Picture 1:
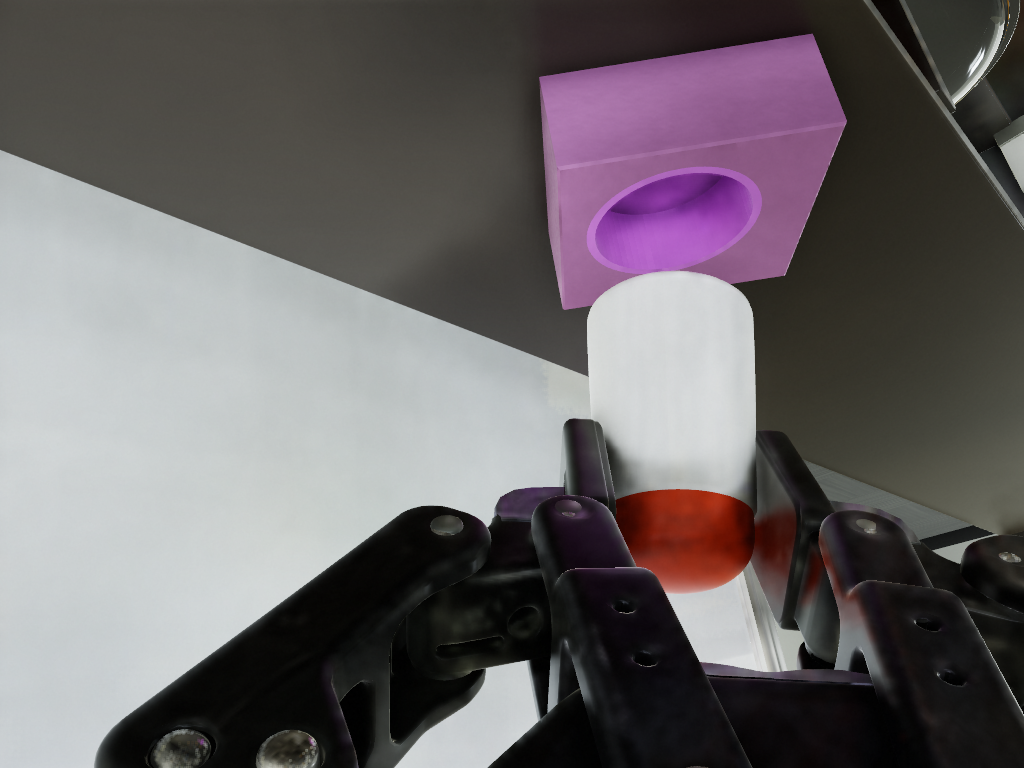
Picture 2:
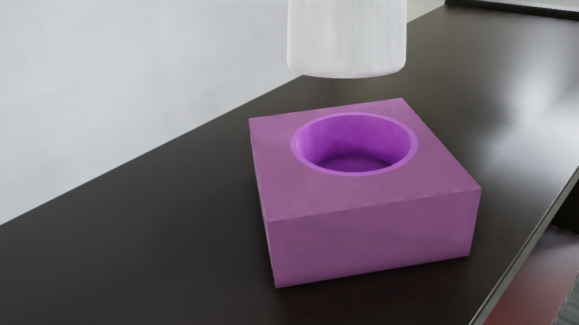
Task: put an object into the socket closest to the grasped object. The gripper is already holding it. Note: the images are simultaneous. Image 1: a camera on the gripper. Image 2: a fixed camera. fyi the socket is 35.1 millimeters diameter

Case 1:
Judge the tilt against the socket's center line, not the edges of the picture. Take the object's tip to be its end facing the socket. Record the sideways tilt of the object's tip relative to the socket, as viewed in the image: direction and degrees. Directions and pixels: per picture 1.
Right, 9°
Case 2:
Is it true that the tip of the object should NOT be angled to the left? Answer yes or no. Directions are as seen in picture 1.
no
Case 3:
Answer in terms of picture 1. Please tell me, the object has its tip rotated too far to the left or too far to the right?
Too far to the right.
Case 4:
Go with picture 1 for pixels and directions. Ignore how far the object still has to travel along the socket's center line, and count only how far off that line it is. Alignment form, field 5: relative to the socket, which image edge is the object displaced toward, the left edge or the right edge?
Left edge
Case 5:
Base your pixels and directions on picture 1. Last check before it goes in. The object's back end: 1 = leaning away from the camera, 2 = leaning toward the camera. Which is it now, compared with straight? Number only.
2
